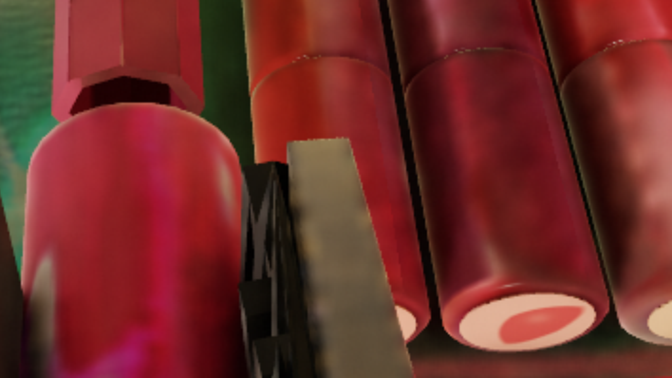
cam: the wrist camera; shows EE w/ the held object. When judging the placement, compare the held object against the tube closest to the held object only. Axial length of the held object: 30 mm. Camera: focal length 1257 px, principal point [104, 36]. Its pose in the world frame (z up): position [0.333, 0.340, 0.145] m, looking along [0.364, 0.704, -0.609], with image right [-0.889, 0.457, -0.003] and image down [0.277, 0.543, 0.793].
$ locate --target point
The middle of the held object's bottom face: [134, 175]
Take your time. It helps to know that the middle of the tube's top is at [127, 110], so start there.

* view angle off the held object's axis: 47°

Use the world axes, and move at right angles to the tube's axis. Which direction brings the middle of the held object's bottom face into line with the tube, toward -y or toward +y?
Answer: +y
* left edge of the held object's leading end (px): [27, 177]

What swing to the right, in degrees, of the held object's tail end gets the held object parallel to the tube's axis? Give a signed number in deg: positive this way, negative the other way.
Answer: -1
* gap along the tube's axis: 7.7 mm
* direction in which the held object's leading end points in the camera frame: [0.00, -0.65, 0.76]
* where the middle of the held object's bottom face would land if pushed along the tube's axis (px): [133, 96]
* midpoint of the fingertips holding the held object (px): [131, 260]

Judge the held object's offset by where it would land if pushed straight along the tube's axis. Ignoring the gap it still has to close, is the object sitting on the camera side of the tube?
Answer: Yes

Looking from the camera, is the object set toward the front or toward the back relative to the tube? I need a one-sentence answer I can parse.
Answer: It is set toward the front.

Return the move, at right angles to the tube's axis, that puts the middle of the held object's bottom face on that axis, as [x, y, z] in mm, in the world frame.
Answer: [1.4, 1.7, 0.0]
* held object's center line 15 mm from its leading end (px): [138, 331]

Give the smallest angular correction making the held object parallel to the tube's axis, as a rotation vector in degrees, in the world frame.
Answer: [-10, 6, 0]

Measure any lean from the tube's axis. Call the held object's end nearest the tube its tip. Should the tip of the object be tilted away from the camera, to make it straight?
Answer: No

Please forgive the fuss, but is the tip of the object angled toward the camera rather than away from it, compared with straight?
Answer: No
